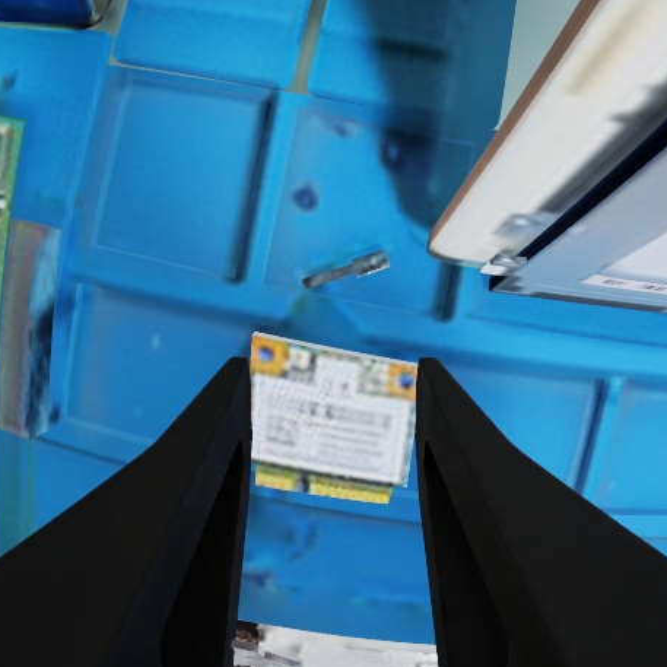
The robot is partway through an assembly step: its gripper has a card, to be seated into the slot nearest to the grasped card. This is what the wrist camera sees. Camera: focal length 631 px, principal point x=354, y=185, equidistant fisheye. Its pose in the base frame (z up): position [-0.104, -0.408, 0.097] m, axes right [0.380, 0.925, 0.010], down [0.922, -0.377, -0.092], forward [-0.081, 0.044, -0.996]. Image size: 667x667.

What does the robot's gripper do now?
Swing the card's rear end 2.9° closer to the camera, pivoting on its leading end. Then push it straight in.

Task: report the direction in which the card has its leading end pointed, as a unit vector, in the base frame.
[-0.05, 0.01, -1.00]

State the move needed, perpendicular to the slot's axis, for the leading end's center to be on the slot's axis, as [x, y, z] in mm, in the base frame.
[0.1, -0.6, 0.0]

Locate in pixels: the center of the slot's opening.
x=327, y=414

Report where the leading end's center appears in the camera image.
x=329, y=419

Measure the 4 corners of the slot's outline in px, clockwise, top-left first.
x=77, y=281, x=605, y=378, x=572, y=513, x=59, y=420

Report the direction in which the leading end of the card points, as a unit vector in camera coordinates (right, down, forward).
[-0.02, 0.04, 1.00]

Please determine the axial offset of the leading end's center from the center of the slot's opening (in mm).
4.9 mm

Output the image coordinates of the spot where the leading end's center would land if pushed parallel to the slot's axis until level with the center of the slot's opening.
x=330, y=412
